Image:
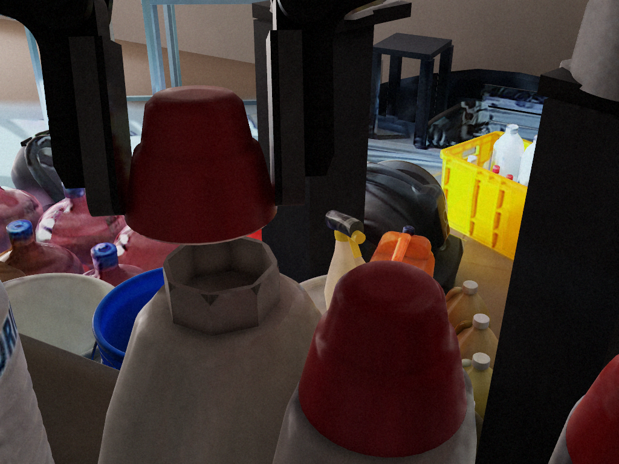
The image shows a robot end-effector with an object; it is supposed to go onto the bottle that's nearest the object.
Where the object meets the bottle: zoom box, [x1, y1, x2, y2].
[90, 50, 390, 350]
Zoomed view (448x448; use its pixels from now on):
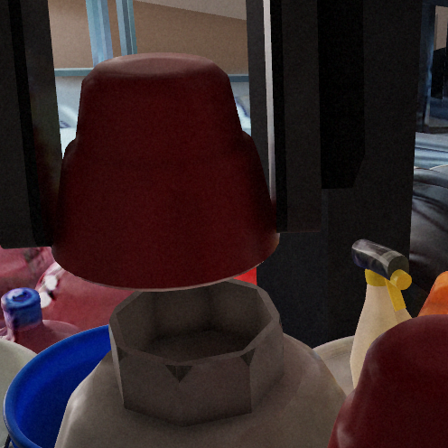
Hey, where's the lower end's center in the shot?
(167, 244)
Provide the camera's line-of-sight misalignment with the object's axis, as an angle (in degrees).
66.5°
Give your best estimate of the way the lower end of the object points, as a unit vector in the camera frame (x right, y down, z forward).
[0.00, 0.90, 0.43]
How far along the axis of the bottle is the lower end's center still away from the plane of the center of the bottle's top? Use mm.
13.4 mm
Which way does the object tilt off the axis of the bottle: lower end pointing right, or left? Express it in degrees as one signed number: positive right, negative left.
-0.8
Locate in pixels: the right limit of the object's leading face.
(279, 237)
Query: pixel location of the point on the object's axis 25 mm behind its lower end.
(156, 87)
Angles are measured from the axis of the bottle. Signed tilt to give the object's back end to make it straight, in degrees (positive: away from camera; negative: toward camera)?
-4.7°
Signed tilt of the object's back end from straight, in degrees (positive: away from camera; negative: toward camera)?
+4.7°
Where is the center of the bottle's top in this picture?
(194, 316)
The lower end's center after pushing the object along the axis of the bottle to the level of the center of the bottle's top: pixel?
(174, 316)
